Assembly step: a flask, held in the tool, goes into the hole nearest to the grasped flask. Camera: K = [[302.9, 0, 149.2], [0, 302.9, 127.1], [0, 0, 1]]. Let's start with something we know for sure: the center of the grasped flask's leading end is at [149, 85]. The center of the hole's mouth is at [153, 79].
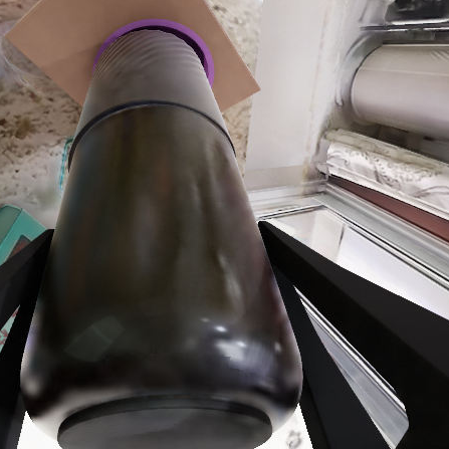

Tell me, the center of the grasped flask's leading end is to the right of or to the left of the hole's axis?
left

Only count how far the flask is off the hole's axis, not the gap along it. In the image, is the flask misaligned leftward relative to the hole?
Yes

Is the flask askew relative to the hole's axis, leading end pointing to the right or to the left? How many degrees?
0°
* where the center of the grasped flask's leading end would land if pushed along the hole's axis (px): [148, 79]
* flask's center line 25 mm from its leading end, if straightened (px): [149, 105]
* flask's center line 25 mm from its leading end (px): [149, 102]
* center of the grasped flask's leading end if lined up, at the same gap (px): [153, 85]

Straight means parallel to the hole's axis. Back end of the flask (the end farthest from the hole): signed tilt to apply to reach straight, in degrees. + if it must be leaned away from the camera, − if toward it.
6°

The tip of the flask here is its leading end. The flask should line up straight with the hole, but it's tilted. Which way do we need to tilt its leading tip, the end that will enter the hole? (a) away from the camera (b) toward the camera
b
